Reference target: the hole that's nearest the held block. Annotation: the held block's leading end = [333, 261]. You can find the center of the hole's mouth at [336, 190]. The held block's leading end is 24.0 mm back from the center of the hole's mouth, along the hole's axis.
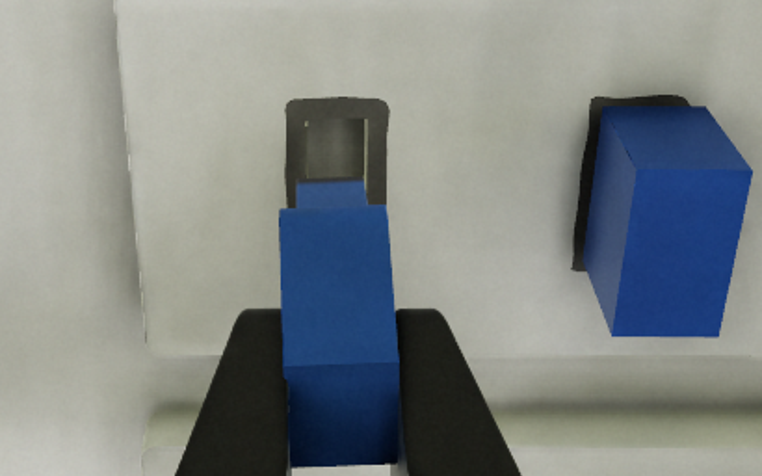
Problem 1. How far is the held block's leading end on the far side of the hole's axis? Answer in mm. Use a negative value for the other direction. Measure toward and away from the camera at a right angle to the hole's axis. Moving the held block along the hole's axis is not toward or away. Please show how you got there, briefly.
Leading end at [333, 261], hole at [336, 190]
Gap along the axis ≈ 24.0 mm
Pushed straight in, it lands at [332, 154]
Its miss has a component of 35.7 px closer to the camera
Scale that way ≈ 7.37 px/mm
Offset = 35.7 / 7.37 = 4.8 mm
Final answer: -4.8

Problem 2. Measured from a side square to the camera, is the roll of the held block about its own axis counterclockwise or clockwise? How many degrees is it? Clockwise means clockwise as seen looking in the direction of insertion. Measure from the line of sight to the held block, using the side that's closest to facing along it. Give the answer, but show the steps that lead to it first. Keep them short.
Across its leading end, its midline runs from [300, 263] to [365, 260]
Square to the camera, that would run from [300, 263] to [365, 259]
So it's rolled about 1° clockwise
Final answer: Clockwise, 1°

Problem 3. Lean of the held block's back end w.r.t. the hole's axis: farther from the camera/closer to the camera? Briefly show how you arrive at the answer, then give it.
If it were straight, the held block would be seen about 32° from end-on
It's seen about 28° from end-on
Its back end leans 32 - 28 = 4° closer to the camera, so its leading end points farther from the camera
Final answer: Closer

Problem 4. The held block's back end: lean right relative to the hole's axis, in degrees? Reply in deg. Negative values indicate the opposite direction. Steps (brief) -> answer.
Leading end at [333, 261]
20 mm back along its center line: [340, 372]
If it were straight, that would be at [334, 387]
The difference has a component of 5.9 px right
At about 11.86 px/mm, that's 5.9 / 11.86 = 0.5 mm
Its back end leans asin(0.5 / 20) = 1° that way, so its leading end points left
Final answer: 1

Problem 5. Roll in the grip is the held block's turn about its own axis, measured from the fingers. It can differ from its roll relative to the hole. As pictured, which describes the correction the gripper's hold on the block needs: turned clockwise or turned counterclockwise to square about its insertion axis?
It needs to be turned clockwise.

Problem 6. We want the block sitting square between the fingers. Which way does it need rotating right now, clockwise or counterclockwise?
It needs rotating clockwise, by 2°.

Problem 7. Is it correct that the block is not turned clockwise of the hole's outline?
Yes

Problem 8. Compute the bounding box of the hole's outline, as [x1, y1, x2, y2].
[305, 117, 369, 258]

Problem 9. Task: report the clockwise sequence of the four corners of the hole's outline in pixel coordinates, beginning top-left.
[305, 117], [369, 117], [366, 258], [306, 258]

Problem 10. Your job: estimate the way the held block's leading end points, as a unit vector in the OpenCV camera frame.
[-0.01, -0.40, 0.91]

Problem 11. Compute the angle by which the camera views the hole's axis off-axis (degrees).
28°

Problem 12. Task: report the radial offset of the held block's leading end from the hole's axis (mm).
4.9 mm
